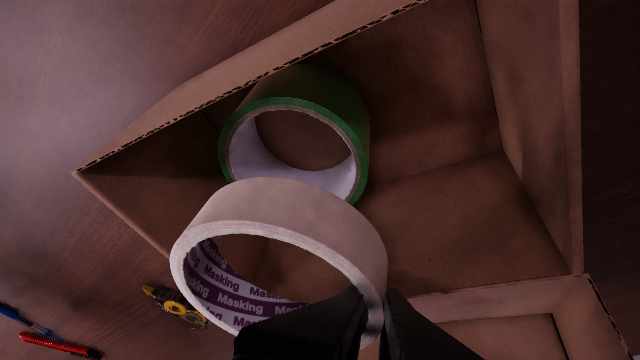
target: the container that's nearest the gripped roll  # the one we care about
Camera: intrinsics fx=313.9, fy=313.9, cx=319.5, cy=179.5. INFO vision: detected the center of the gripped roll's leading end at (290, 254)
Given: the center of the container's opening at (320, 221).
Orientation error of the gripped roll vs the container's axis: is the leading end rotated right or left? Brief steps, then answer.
Leading end at (290, 254)
20 mm back along its center line: (276, 290)
If it were straight, that would be at (280, 291)
The difference has a component of 3.8 px left
At about 2.37 px/mm, that's 3.8 / 2.37 = 1.6 mm
Its back end leans asin(1.6 / 20) = 5° that way, so its leading end points right
Answer: right

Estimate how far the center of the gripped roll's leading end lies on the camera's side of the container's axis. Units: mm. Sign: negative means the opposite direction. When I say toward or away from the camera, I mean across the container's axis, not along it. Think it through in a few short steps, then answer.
Leading end at (290, 254), container at (320, 221)
Gap along the axis ≈ 4.5 mm
Pushed straight in, it lands at (292, 246)
Its miss has a component of 31.1 px farther from the camera
Scale that way ≈ 1.43 px/mm
Offset = 31.1 / 1.43 = 21.7 mm
Answer: -21.7

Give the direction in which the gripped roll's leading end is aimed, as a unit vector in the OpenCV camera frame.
[0.22, -0.59, 0.78]

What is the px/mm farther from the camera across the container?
1.6

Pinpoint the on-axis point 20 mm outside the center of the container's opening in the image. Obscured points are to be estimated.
(313, 258)

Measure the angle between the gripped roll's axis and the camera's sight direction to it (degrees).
53°
